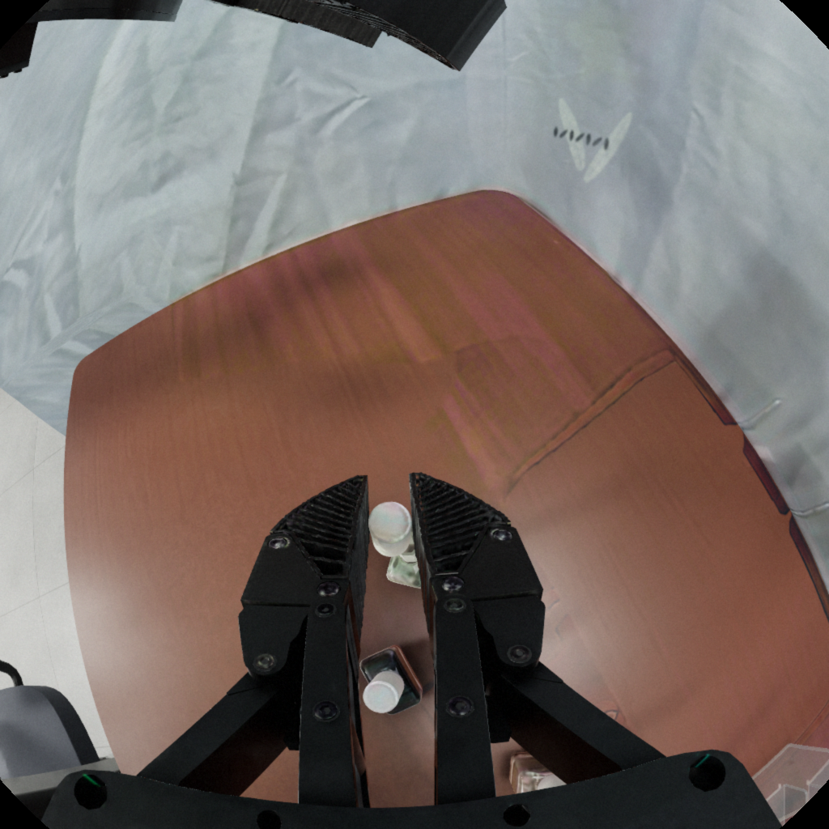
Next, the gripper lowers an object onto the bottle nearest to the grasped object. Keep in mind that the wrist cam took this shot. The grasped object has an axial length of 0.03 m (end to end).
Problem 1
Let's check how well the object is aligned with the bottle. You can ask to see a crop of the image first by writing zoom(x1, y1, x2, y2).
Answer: zoom(340, 500, 440, 600)
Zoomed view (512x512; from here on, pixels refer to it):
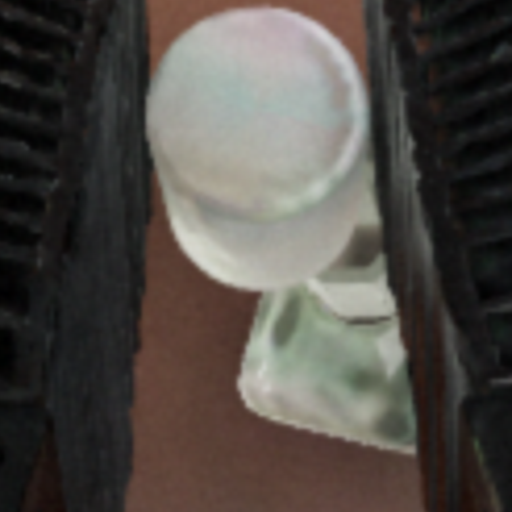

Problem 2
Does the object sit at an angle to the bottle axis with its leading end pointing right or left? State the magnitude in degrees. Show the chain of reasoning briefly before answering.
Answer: Leading end at (263, 197)
30 mm back along its center line: (257, 108)
If it were straight, that would be at (215, 121)
The difference has a component of 41.1 px right
At about 14.2 px/mm, that's 41.1 / 14.2 = 2.9 mm
Its rear end leans asin(2.9 / 30) = 6° that way, so its leading end points left
Final answer: 6° left

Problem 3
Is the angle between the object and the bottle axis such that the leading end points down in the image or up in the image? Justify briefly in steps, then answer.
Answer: Leading end at (263, 197)
30 mm back along its center line: (257, 108)
If it were straight, that would be at (215, 121)
The difference has a component of 13.5 px up in the image
At about 13.8 px/mm, that's 13.5 / 13.8 = 1.0 mm
Its rear end leans asin(1.0 / 30) = 2° that way, so its leading end points down in the image
Final answer: Down

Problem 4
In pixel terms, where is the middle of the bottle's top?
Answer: (346, 222)

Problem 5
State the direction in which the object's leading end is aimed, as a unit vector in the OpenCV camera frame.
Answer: [-0.04, 0.51, 0.86]

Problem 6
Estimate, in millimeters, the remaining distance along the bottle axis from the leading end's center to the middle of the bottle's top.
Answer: Can't tell exactly when looking along the axis: roughly 4 to 23 mm. A look from the side would help.

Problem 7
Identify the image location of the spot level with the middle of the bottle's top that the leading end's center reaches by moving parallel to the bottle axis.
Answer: (280, 224)

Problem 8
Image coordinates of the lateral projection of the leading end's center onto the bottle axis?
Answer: (334, 195)
